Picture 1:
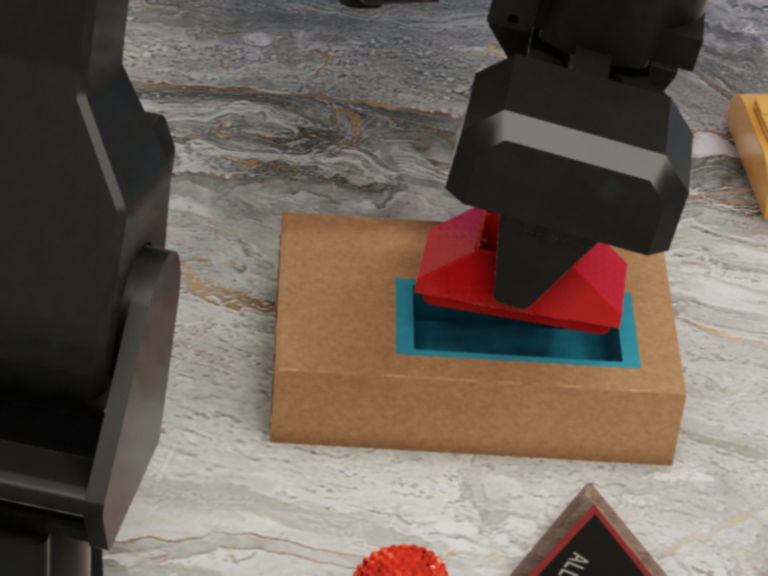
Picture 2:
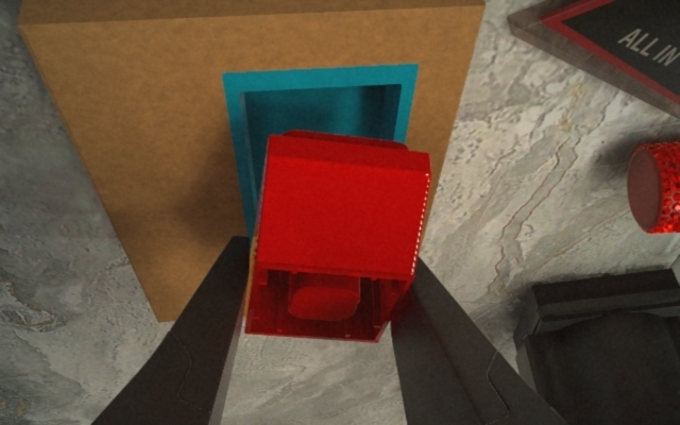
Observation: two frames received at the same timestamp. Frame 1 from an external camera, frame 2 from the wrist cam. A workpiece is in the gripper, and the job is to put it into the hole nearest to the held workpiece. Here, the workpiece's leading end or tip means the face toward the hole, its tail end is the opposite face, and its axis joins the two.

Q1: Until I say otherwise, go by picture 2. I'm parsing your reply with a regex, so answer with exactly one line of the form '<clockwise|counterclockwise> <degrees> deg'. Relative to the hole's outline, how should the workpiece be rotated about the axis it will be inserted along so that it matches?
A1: counterclockwise 8.8 deg

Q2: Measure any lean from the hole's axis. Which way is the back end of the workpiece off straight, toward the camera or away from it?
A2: Toward the camera, by 2.5°.

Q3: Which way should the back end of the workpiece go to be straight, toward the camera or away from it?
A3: Away from the camera, by 2.5°.

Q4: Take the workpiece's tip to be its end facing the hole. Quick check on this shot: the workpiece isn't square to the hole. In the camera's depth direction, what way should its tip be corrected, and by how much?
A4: Toward the camera, 2.5°

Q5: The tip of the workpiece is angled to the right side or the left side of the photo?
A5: It is angled to the right side.

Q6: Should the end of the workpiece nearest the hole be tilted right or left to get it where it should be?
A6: left
